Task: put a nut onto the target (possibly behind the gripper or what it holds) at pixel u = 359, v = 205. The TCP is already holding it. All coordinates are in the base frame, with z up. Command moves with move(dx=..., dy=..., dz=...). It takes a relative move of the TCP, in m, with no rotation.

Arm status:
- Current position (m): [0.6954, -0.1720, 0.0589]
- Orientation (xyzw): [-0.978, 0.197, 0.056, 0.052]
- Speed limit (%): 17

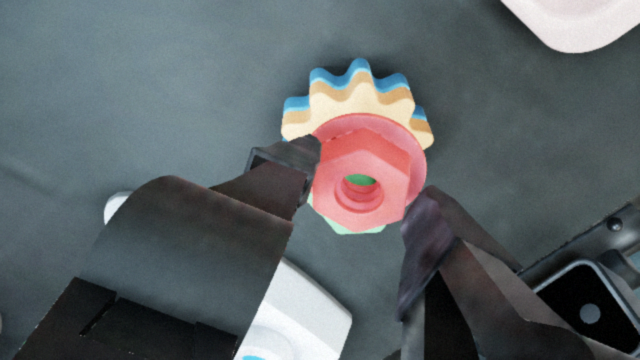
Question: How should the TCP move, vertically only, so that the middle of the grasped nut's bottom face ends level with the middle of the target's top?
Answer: move(dx=0.0000, dy=0.0000, dz=-0.0057)
